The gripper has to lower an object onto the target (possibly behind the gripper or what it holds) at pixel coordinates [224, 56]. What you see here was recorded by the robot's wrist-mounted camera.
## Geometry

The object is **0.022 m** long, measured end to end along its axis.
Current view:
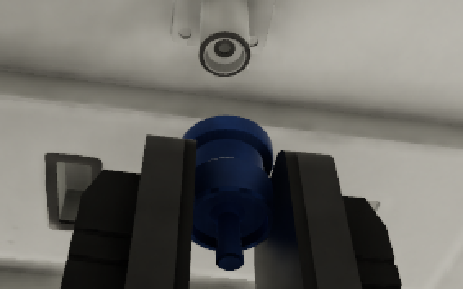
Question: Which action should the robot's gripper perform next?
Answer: Shift the object 7.2 mm toward the viewer. Then push it straight on.
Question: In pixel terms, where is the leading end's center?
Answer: (225,150)
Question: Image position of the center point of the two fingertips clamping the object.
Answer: (228,226)
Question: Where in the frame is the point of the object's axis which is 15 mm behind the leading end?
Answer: (227,222)
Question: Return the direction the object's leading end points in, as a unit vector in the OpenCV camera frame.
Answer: [0.00, -0.72, 0.69]
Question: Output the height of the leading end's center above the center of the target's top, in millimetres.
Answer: 14.5
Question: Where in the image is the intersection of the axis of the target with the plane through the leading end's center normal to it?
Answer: (225,113)
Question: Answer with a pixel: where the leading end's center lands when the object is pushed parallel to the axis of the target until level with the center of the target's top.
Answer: (225,93)
